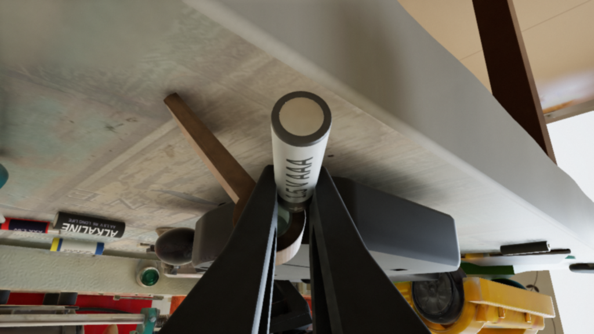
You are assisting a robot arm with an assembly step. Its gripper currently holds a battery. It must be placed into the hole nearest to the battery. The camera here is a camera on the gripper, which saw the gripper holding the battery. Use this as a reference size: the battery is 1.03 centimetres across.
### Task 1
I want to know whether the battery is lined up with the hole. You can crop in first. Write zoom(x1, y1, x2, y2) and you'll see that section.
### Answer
zoom(220, 100, 380, 260)
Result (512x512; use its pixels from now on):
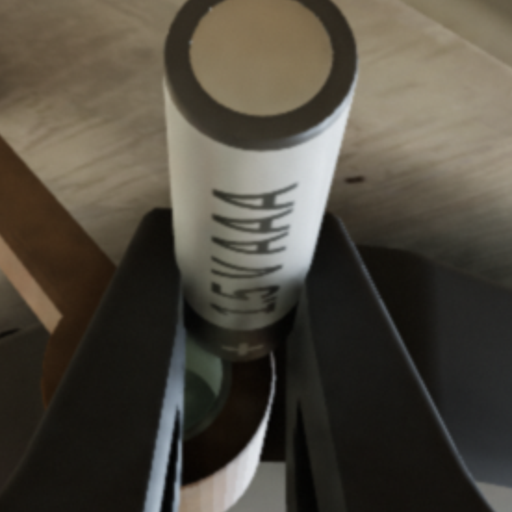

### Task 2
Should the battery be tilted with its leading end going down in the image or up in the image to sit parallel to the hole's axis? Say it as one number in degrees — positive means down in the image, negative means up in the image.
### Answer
-1

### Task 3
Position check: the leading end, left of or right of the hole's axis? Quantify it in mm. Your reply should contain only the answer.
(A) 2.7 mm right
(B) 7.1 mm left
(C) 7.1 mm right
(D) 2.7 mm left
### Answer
C

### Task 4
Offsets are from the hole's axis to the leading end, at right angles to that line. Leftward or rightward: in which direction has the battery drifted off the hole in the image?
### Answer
Rightward

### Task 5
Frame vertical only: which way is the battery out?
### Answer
Toward the top

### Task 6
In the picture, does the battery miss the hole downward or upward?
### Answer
It misses upward in the picture.
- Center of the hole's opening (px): (158, 372)
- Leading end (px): (238, 310)
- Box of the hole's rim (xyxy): [94, 311, 221, 436]
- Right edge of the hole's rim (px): (222, 373)
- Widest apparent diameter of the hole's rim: 128 px
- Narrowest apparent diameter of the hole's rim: 123 px
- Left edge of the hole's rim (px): (94, 372)
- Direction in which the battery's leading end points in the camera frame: [-0.03, 0.38, 0.92]

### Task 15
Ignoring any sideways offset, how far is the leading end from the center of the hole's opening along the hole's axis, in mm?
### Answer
Unclear when looking along the axis: about 3 to 15 mm. A look from the side would settle it.
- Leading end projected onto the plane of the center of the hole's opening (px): (236, 329)
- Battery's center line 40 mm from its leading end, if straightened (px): (253, 98)
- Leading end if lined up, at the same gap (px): (155, 355)
